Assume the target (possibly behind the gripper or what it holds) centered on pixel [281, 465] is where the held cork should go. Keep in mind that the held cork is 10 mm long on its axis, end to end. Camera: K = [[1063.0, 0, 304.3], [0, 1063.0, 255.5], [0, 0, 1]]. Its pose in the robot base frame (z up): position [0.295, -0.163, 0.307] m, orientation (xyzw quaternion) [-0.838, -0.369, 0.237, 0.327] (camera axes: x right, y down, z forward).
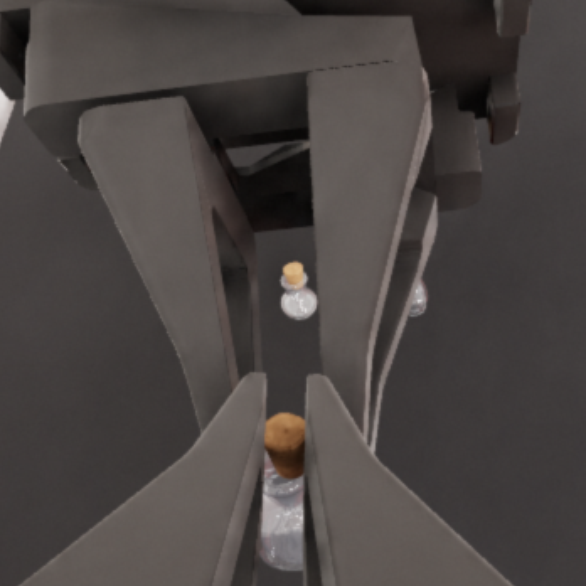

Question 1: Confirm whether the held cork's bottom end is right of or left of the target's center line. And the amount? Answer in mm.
1.8 mm right
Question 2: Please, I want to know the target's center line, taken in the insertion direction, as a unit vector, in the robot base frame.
[0.00, 0.00, -1.00]
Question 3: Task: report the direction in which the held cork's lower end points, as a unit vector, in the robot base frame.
[0.01, -0.01, -1.00]
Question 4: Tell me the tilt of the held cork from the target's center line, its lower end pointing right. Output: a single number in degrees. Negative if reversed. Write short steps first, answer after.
Lower end at (293,468)
10 mm back along its center line: (283,430)
If it were straight, that would be at (282,430)
The difference has a component of 0.4 px right
At about 6.41 px/mm, that's 0.4 / 6.41 = 0.1 mm
Its back end leans asin(0.1 / 10) = 1° that way, so its lower end points left
=> -1
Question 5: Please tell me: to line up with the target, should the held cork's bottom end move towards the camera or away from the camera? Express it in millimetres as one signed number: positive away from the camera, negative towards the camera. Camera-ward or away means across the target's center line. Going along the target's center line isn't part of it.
2.6
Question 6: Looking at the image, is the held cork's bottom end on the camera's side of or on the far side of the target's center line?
Camera's side
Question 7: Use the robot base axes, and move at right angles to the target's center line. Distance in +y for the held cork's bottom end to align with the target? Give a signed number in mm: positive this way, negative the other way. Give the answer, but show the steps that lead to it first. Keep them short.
Move right ≈ -1.8 mm, along [0.42, 0.91, 0.00]
Move away from the camera ≈ 2.6 mm, along [-0.91, 0.42, 0.00]
y: -1.8 × 0.91 + 2.6 × 0.42 = -0.5 mm
=> -0.5
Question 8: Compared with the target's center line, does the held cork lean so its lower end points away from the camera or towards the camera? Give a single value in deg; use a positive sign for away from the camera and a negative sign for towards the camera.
-1
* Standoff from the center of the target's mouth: 1.9 mm
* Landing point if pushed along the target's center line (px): (295,474)
